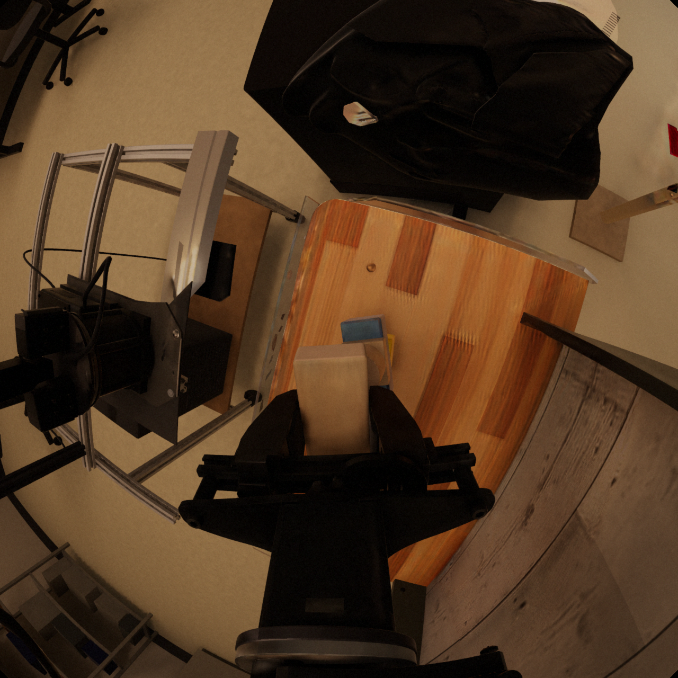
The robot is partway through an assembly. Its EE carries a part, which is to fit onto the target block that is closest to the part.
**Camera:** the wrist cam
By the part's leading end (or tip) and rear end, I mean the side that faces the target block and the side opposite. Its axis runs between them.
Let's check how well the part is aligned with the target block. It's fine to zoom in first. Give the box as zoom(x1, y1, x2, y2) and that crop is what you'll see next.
zoom(250, 270, 470, 490)
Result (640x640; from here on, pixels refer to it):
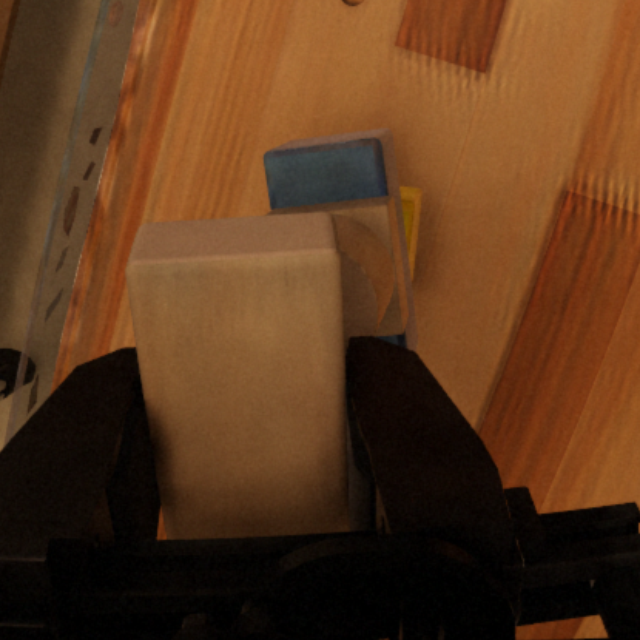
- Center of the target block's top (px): (305, 310)
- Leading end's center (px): (250, 391)
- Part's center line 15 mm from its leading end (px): (249, 447)
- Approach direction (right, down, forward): [0.24, -0.15, 0.96]
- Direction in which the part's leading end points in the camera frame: [0.00, -0.37, 0.93]
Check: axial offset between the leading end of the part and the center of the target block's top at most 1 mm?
No
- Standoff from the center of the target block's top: 40 mm
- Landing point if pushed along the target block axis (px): (301, 322)
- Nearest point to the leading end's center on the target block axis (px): (254, 376)
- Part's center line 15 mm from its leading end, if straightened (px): (224, 426)
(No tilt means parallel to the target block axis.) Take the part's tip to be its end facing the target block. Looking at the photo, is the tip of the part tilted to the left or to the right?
To the left.
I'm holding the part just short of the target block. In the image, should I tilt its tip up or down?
Down
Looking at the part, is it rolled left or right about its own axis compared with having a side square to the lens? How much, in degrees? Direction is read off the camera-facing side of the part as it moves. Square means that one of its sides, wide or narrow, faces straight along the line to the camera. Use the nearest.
Left, 5 deg
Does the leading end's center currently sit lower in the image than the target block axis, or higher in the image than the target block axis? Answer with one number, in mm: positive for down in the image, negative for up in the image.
+3
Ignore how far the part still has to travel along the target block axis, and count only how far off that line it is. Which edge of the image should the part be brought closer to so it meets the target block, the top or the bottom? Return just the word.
top
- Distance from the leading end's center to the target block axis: 3 mm
